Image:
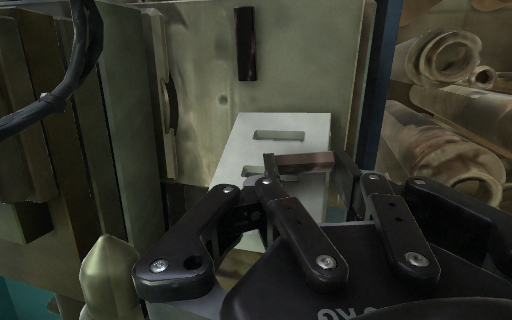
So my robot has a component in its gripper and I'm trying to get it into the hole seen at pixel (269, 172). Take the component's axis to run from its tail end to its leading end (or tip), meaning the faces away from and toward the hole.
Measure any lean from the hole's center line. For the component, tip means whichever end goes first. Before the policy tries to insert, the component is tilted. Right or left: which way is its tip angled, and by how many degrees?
Left, 7 degrees
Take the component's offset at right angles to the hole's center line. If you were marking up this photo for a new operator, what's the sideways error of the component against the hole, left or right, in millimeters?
Right, 22.1 mm
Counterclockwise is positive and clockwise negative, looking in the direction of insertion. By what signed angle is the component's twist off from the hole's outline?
+15°
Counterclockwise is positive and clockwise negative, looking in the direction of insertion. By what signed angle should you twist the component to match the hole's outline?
-15°
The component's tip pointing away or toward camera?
away
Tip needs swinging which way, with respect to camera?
Toward the camera.
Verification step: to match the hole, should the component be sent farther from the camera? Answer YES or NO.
YES
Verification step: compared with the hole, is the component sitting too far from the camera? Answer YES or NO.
NO
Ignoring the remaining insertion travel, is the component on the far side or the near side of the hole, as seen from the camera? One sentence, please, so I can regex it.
It is on the near side.
